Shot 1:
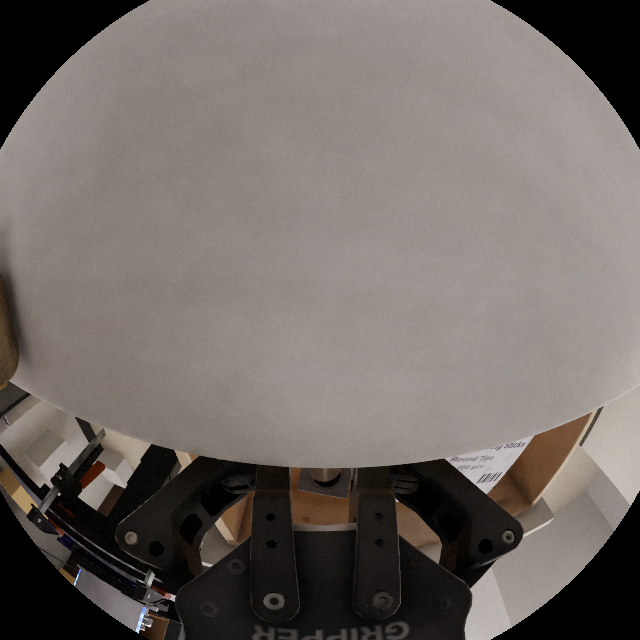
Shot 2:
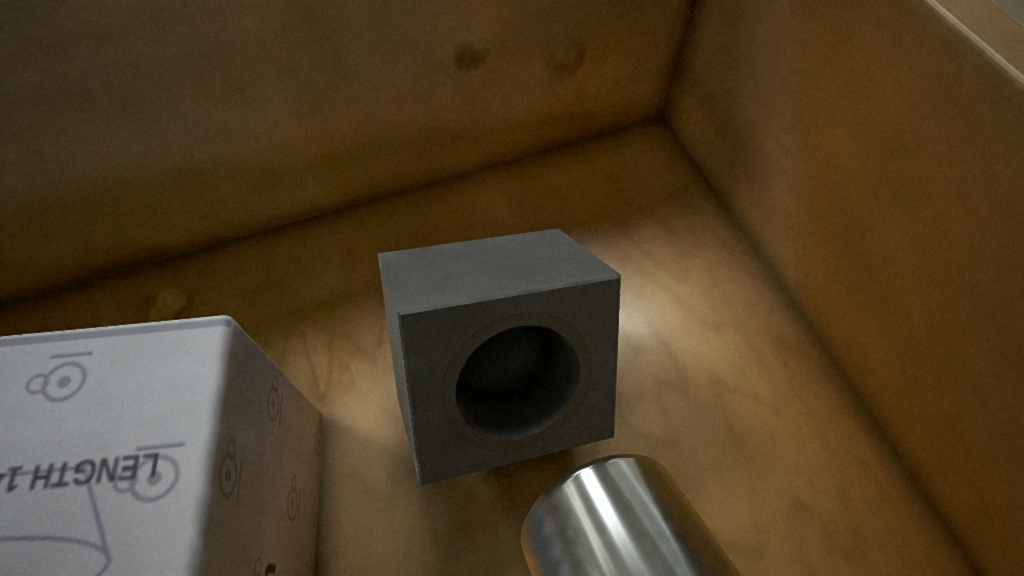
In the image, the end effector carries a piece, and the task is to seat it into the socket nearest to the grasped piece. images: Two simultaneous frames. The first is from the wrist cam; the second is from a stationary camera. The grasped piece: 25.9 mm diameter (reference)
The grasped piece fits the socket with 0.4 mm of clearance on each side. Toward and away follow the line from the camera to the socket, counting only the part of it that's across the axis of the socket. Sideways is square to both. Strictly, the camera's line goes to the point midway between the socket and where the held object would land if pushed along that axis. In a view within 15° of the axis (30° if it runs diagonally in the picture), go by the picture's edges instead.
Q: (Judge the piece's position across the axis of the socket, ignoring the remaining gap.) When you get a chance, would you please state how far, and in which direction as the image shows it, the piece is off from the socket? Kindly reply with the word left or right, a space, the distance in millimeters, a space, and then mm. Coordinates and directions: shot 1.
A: left 0.7 mm
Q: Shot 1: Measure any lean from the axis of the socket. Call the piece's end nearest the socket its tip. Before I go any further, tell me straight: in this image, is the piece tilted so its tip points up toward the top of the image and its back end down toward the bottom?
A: No
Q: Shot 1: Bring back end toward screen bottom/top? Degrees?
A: Toward screen bottom, 10°
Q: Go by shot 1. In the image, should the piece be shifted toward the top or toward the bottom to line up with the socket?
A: Toward the bottom
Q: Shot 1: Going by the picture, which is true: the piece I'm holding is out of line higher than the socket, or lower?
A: higher
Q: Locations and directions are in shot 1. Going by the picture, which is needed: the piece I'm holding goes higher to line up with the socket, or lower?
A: lower
